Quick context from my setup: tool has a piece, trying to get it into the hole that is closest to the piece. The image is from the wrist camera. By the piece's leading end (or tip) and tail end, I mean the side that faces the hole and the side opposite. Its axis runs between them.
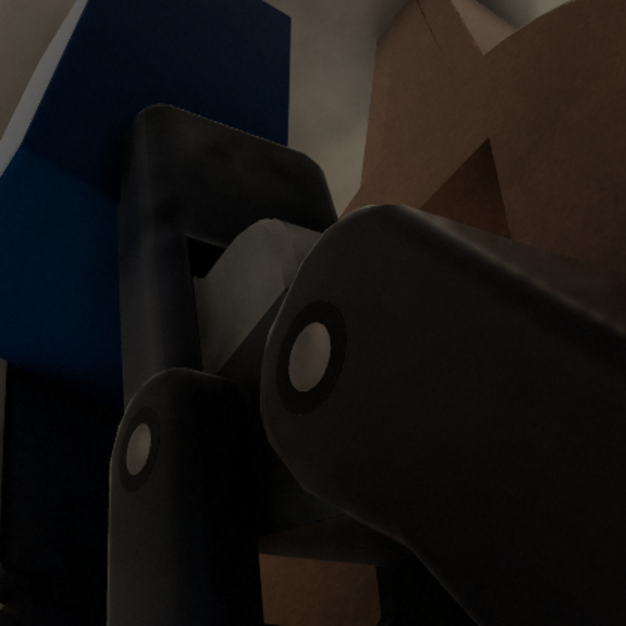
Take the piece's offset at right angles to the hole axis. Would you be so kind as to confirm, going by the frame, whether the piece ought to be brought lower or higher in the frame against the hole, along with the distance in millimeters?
Lower, 2 mm
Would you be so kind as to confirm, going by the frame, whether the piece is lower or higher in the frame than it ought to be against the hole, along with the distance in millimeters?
Higher, 2 mm
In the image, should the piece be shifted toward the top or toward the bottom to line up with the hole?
Toward the bottom
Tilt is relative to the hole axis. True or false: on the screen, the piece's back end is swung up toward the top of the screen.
False
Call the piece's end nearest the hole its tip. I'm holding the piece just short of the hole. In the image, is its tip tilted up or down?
Up
